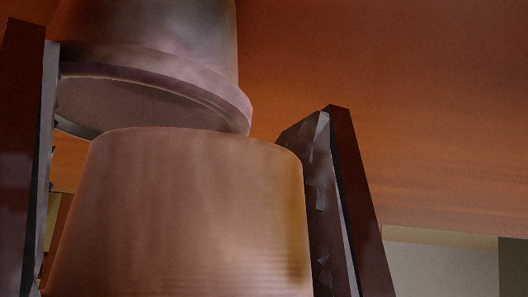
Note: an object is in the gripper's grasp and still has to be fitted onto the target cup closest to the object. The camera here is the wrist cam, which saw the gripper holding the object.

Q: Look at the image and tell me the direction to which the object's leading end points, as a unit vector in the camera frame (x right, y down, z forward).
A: [0.08, -0.98, 0.20]
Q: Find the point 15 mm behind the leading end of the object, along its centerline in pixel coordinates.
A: [188, 255]
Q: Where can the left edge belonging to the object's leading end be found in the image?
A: [91, 138]
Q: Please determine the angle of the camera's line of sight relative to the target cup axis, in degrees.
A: 72
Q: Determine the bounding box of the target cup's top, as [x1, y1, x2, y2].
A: [5, 68, 247, 157]
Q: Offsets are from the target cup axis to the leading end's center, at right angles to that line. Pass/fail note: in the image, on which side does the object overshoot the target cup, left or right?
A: Right
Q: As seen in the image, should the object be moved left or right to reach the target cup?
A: Left
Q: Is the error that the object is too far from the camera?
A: No
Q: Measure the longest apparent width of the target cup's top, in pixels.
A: 246
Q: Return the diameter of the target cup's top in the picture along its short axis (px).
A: 77
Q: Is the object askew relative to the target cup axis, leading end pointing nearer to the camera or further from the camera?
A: nearer
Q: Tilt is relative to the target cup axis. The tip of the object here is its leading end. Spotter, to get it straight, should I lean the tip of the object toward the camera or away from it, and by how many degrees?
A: Away from the camera, 6°
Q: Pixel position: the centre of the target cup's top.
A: [132, 121]
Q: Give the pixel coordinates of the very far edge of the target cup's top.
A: [132, 153]
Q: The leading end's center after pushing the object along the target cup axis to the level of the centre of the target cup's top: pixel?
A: [206, 99]
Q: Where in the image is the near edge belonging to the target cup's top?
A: [132, 73]
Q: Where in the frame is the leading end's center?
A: [198, 150]
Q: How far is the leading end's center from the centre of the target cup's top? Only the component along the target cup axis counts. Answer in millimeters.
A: 8 mm
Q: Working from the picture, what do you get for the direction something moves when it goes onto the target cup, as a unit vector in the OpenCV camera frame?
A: [0.11, -0.95, 0.30]
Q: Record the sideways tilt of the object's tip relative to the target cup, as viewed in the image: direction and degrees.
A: Left, 3°
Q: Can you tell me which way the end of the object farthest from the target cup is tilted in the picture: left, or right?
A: Right
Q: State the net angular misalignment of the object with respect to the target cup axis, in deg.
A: 7
